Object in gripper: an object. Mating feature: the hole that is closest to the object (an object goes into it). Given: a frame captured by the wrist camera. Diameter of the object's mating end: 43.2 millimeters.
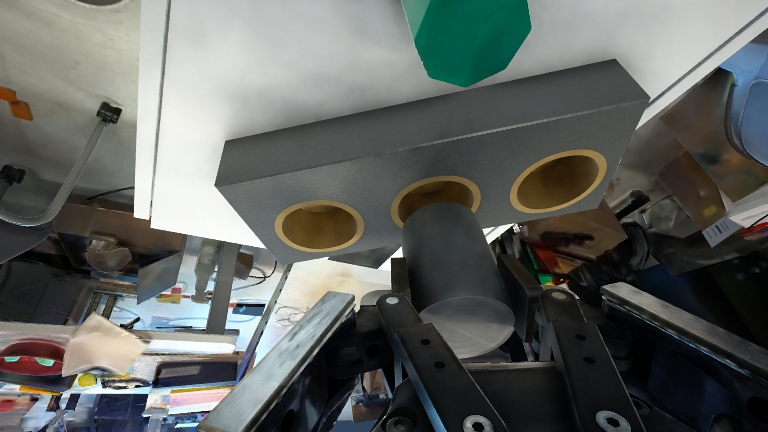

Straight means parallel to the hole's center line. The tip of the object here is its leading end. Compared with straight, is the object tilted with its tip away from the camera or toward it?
It's tilted with its tip away from the camera.
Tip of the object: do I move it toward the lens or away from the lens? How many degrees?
Toward the lens, 16.1°
